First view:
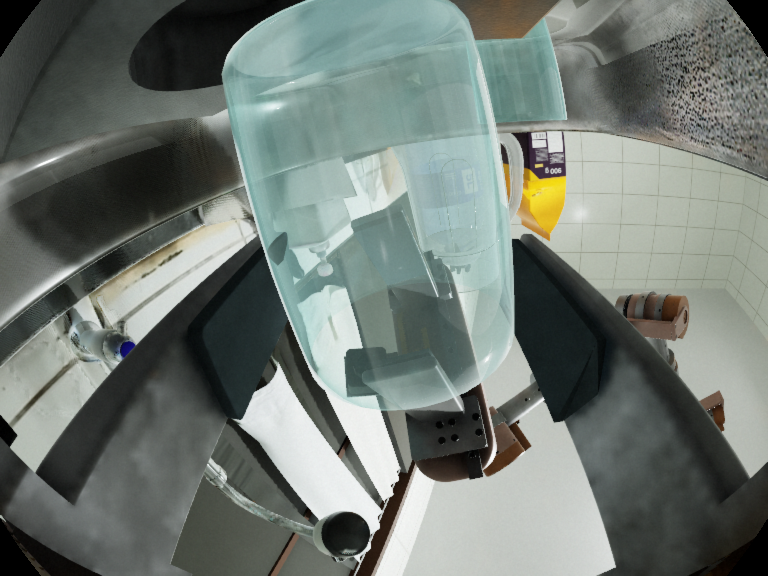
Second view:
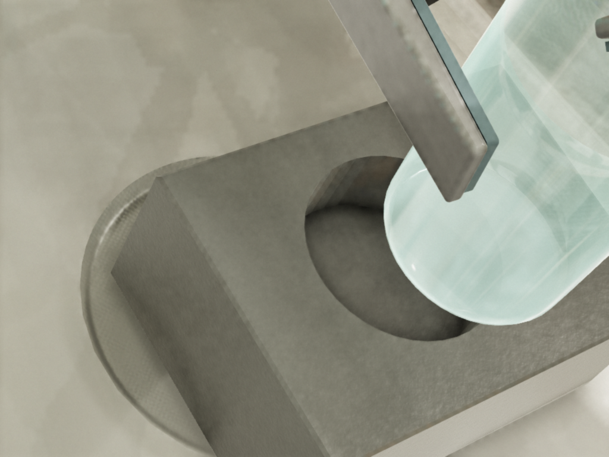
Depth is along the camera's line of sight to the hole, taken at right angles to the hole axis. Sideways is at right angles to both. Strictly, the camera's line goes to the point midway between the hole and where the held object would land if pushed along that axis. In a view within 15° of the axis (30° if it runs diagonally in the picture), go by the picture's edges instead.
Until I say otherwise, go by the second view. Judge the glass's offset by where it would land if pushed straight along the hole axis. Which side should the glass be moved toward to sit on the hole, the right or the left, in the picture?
left
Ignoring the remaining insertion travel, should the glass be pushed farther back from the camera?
No.
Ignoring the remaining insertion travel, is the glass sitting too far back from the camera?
Yes.
